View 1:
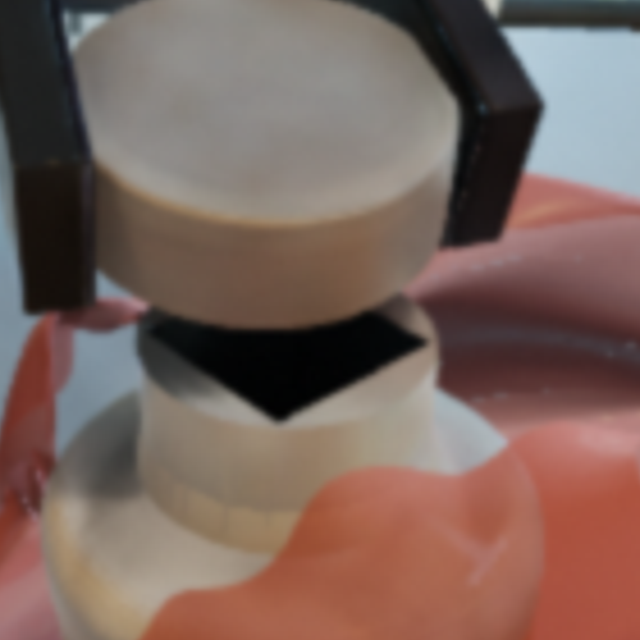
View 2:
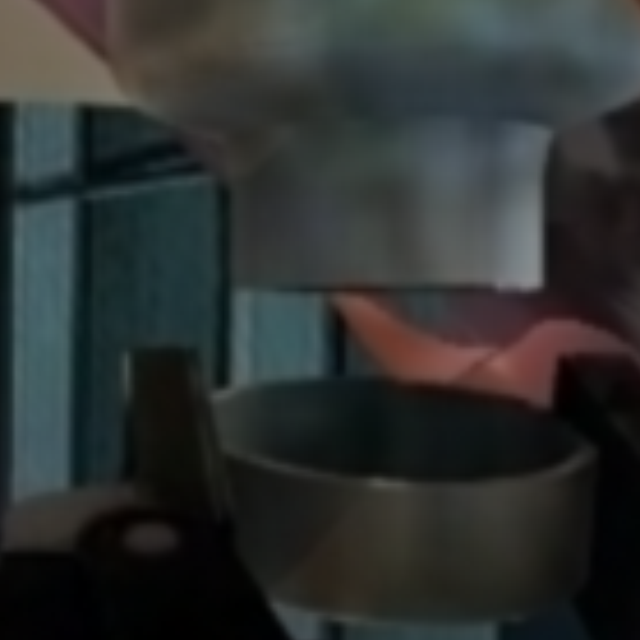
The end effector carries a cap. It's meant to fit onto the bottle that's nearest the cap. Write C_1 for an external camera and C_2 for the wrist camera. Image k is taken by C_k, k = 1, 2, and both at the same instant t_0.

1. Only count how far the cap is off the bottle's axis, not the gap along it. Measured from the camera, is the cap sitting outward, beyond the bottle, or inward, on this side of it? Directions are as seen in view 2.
Inward

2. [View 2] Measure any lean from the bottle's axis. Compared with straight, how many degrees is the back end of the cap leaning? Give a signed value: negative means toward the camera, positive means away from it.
+12°

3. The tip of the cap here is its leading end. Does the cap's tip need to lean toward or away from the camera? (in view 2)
It needs to lean away from the camera.

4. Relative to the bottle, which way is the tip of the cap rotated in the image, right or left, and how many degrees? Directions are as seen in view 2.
Right, 4 degrees
